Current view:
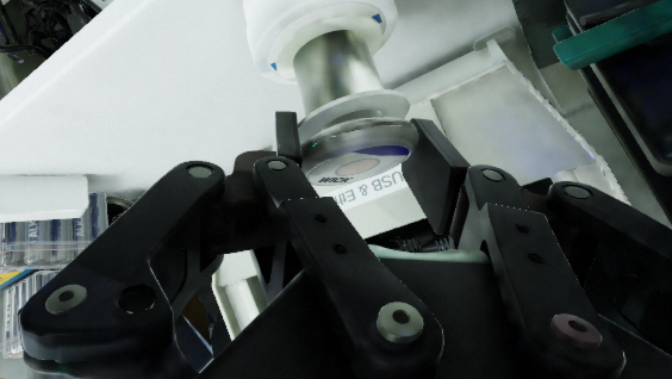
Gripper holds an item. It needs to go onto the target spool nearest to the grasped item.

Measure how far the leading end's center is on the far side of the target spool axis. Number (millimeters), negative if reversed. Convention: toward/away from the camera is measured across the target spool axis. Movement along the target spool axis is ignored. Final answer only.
-6.0
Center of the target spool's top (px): (351, 126)
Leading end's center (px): (347, 136)
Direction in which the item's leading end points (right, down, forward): [-0.20, -0.87, 0.46]
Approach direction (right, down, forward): [-0.20, -0.87, 0.46]
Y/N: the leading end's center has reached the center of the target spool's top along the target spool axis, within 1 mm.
No
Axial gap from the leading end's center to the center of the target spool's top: 5.3 mm
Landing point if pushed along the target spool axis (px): (343, 122)
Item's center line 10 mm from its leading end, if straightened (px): (356, 163)
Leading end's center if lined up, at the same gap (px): (356, 139)
